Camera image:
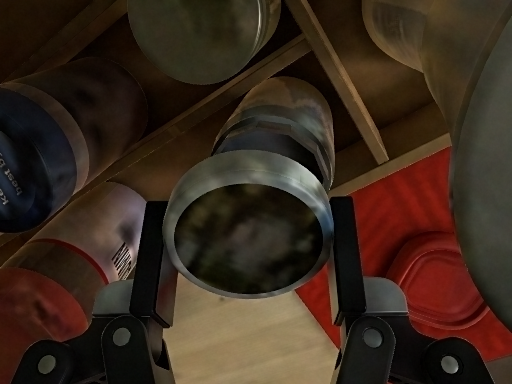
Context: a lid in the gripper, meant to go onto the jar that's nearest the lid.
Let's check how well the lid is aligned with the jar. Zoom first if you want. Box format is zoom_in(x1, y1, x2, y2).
zoom_in(110, 90, 390, 370)
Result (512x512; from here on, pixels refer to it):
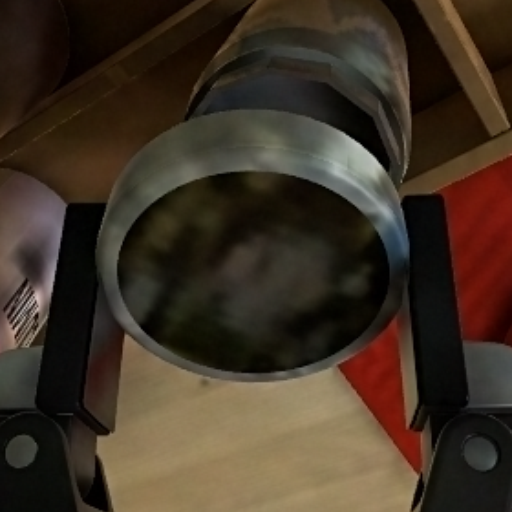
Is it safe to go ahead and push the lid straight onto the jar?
No. Swing the lid's back end 10° left and 7° toward the camera, pivoting on its leading end. Shift the lid 2 mm right and 1 mm away from the camera. Then slide it straight on.
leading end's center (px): [255, 237]
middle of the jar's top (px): [286, 175]
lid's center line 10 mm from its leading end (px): [254, 275]
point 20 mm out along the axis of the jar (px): [273, 220]
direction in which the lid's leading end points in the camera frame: [0.00, -0.60, 0.80]
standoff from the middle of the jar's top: 29 mm
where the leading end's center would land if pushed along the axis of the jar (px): [276, 167]
